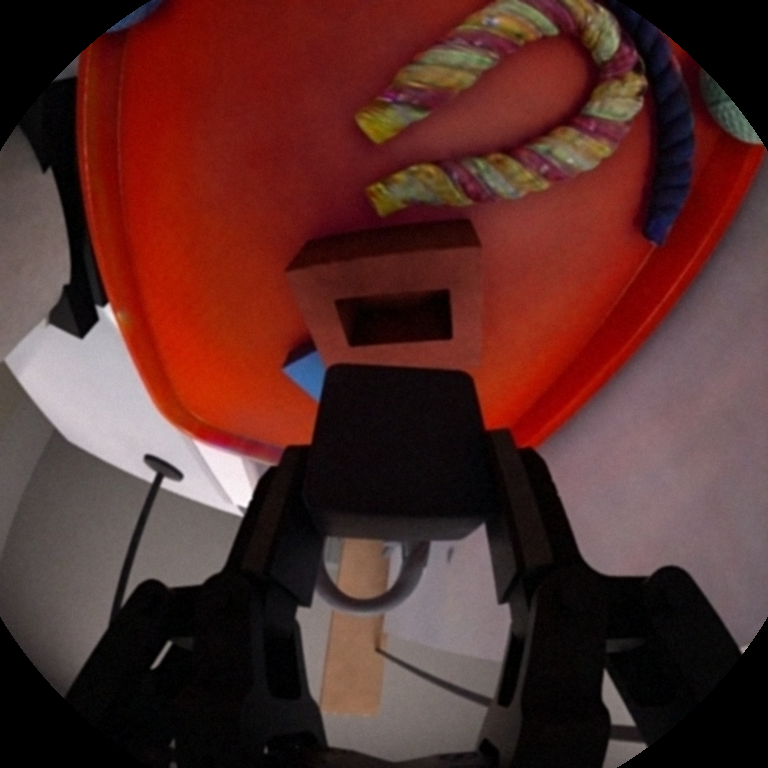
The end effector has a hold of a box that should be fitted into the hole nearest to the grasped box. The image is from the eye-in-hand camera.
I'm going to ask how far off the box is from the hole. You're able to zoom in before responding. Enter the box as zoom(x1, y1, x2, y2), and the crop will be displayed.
zoom(130, 130, 560, 560)
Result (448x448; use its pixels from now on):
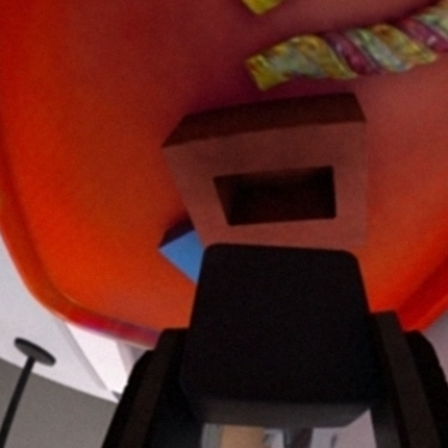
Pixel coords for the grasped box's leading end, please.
(278, 271)
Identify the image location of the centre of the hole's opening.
(276, 197)
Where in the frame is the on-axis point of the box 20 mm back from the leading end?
(279, 330)
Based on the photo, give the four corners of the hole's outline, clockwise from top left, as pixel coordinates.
(211, 177), (333, 164), (336, 218), (228, 226)
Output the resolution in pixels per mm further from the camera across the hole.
2.2
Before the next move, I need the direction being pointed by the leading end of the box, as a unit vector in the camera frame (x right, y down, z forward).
[0.01, -0.74, 0.68]
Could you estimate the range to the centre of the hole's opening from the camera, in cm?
11.9 cm
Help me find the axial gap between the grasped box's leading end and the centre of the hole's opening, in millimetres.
34
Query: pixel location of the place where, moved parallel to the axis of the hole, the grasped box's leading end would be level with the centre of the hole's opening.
(284, 202)
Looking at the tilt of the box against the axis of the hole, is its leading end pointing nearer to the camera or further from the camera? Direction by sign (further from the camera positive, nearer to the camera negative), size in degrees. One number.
1.2
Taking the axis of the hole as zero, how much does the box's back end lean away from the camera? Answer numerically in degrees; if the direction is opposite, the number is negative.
-1.2
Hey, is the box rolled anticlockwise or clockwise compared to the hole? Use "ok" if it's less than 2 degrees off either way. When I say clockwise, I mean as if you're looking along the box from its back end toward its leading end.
Clockwise
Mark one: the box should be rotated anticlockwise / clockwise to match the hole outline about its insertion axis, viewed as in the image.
anticlockwise
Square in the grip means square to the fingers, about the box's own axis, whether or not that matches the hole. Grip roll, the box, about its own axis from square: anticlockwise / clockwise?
Clockwise
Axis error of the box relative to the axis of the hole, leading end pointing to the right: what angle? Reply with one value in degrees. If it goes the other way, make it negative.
-4.9
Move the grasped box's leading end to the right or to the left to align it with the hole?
Left
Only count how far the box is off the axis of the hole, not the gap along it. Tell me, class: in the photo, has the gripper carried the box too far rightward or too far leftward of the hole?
It has carried it too far rightward.
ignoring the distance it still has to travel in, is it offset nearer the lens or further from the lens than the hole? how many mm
further from the lens, 2 mm
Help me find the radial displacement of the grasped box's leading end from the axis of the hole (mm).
4
